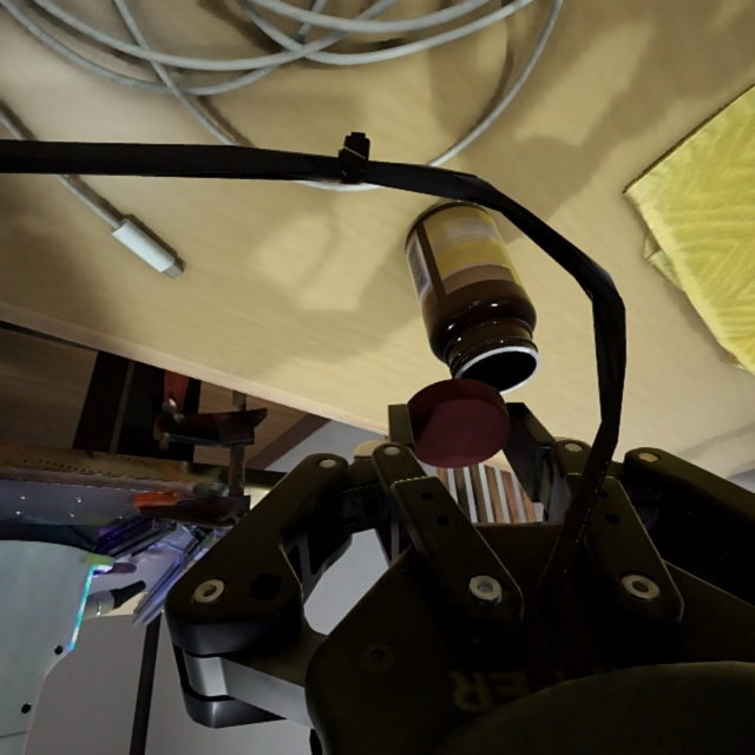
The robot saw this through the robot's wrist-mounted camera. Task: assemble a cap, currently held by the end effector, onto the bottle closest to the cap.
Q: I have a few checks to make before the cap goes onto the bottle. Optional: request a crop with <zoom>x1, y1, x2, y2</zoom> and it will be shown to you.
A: <zoom>350, 250, 680, 580</zoom>
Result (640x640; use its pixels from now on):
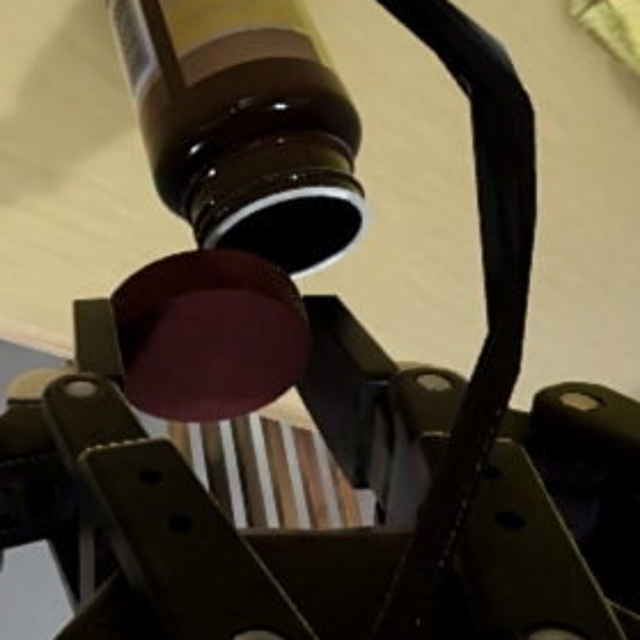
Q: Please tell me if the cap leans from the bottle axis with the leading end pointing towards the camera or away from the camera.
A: Away
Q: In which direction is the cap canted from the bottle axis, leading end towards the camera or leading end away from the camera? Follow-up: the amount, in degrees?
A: 17° away
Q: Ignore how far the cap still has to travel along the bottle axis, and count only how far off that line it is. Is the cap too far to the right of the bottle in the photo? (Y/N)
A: N
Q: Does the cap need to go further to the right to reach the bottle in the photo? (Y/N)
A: Y
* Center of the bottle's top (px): [286, 241]
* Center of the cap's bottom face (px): [200, 322]
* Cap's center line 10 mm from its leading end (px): [208, 359]
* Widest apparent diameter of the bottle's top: 175 px
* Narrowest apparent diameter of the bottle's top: 84 px
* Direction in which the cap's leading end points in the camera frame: [-0.01, -0.66, 0.75]
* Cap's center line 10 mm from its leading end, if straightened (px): [212, 366]
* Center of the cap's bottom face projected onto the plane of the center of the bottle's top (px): [185, 269]
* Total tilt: 17°
